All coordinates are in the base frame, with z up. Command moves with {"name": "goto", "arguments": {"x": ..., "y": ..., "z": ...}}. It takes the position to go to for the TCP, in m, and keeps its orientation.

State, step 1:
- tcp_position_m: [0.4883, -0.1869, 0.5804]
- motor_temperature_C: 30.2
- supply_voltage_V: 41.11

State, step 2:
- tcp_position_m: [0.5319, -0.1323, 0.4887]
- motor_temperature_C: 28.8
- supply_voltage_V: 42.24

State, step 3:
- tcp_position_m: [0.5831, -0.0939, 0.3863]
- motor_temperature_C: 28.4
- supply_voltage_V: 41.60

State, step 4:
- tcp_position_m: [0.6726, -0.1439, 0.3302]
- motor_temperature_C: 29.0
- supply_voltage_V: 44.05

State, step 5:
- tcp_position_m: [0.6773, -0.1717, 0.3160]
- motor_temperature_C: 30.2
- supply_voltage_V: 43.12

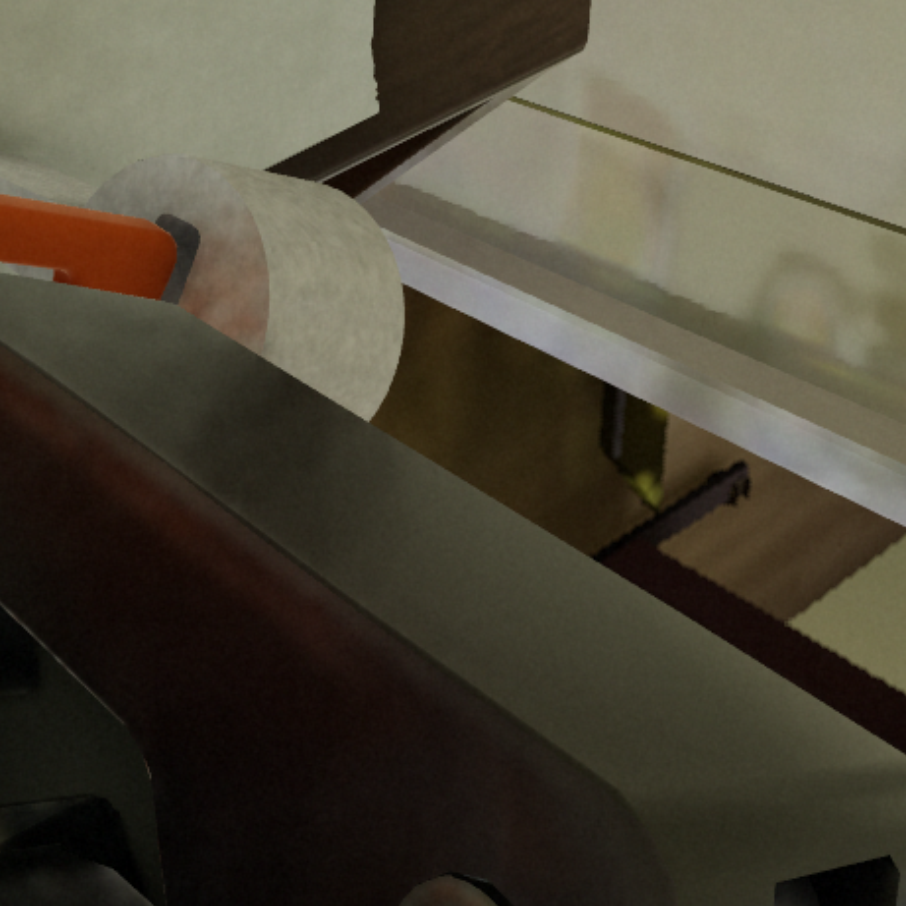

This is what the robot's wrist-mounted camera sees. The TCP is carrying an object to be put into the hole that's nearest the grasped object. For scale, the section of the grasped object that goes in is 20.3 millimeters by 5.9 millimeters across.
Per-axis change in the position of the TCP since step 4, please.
[0.0047, -0.0278, -0.0142]
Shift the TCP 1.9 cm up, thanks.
{"name": "goto", "arguments": {"x": 0.6773, "y": -0.1717, "z": 0.3350}}
